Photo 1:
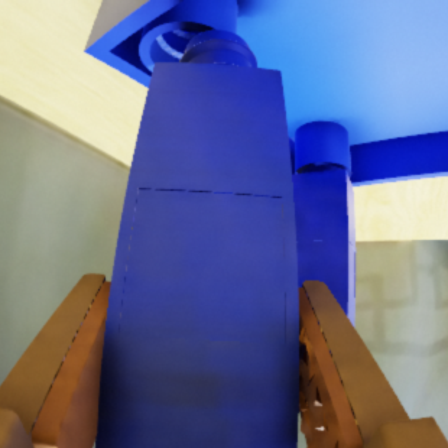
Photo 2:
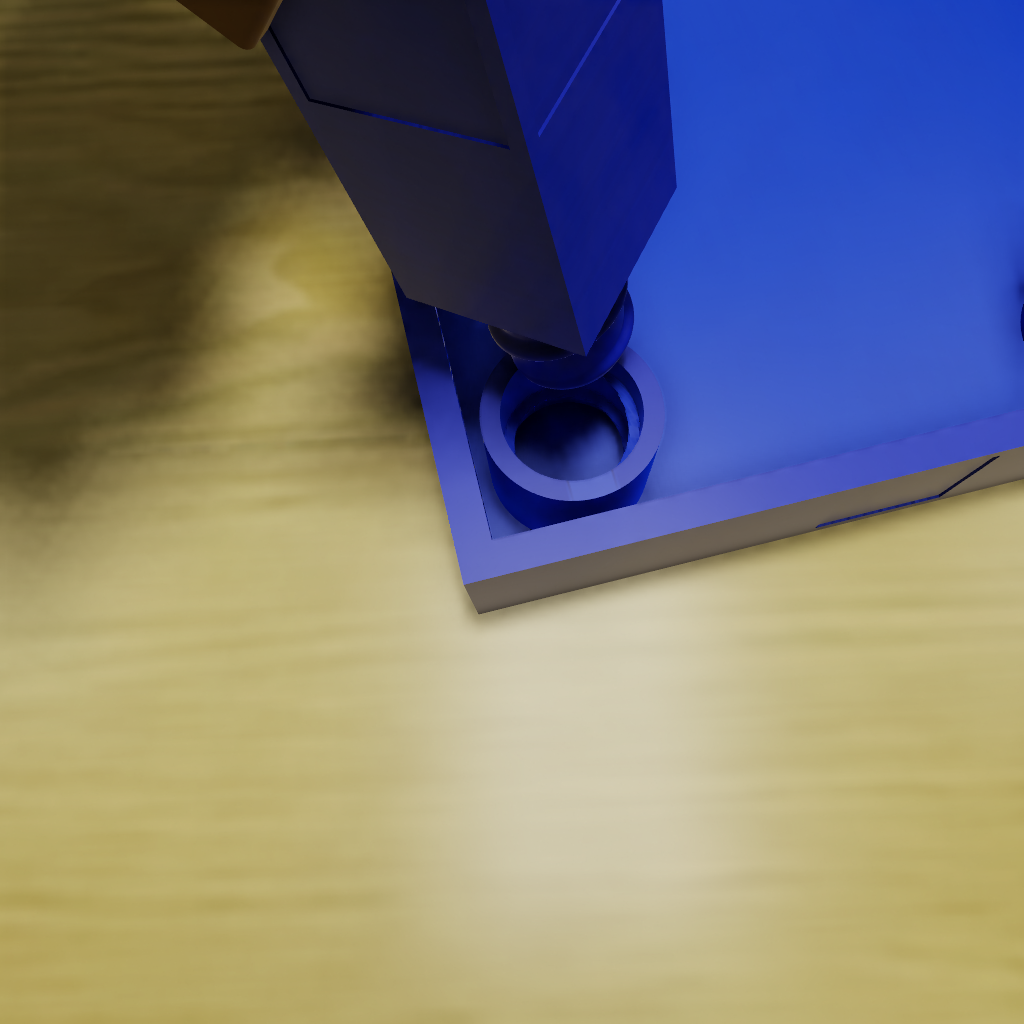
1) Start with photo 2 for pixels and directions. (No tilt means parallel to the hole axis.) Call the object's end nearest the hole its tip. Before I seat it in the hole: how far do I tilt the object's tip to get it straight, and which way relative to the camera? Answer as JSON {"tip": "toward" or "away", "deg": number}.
{"tip": "away", "deg": 6}

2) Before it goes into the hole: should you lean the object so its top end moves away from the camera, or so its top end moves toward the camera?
toward

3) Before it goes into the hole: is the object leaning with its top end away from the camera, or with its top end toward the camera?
away

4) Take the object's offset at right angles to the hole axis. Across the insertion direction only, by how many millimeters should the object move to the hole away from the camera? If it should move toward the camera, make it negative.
-11 mm

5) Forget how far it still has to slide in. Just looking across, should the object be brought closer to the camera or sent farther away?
closer

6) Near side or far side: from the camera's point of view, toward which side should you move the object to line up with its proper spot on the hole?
Near side

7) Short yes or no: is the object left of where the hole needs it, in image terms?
Yes

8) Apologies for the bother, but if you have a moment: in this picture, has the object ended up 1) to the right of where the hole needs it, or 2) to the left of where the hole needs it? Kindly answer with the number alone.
2

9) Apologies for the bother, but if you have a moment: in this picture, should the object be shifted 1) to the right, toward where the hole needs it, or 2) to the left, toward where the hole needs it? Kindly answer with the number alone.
1

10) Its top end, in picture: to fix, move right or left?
right
